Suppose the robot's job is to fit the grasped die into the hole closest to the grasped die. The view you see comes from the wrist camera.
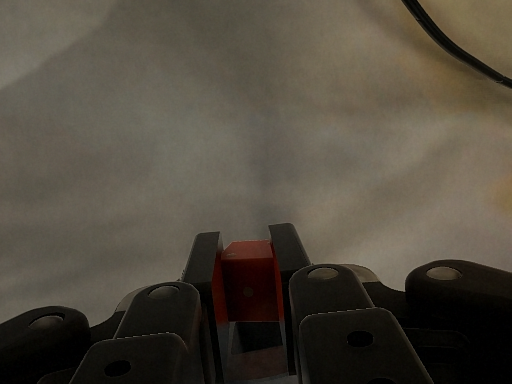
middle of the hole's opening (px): (266,330)
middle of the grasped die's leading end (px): (259,308)
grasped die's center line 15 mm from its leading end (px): (252,253)
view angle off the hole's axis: 63 degrees
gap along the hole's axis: 6.4 mm
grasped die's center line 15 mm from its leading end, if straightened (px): (246,254)
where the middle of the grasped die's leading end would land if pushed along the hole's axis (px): (265,331)
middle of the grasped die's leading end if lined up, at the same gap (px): (260,308)
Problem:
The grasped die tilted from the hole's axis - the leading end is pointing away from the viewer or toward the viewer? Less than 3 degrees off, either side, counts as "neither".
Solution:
neither
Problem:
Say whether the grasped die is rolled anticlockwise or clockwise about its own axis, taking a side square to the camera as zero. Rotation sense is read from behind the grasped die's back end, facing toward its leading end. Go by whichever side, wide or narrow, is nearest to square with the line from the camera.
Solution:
clockwise
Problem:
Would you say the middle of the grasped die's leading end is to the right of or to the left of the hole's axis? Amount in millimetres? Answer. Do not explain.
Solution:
left, 0.2 mm
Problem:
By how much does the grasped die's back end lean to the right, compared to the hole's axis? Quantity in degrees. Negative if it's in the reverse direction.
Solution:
6
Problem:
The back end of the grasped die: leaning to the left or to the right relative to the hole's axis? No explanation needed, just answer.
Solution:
right
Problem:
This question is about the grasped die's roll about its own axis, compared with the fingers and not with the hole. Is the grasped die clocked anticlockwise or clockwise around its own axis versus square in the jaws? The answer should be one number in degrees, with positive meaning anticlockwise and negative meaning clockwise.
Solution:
-15
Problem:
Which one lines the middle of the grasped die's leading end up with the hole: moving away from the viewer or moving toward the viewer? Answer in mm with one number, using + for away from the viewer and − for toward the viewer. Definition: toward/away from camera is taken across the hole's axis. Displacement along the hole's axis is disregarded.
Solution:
0.1
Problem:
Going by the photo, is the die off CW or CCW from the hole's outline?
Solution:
It's off 12° CW.
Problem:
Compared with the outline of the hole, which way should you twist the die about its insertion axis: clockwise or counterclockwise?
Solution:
Twist it counterclockwise.
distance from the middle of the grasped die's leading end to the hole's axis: 0.2 mm
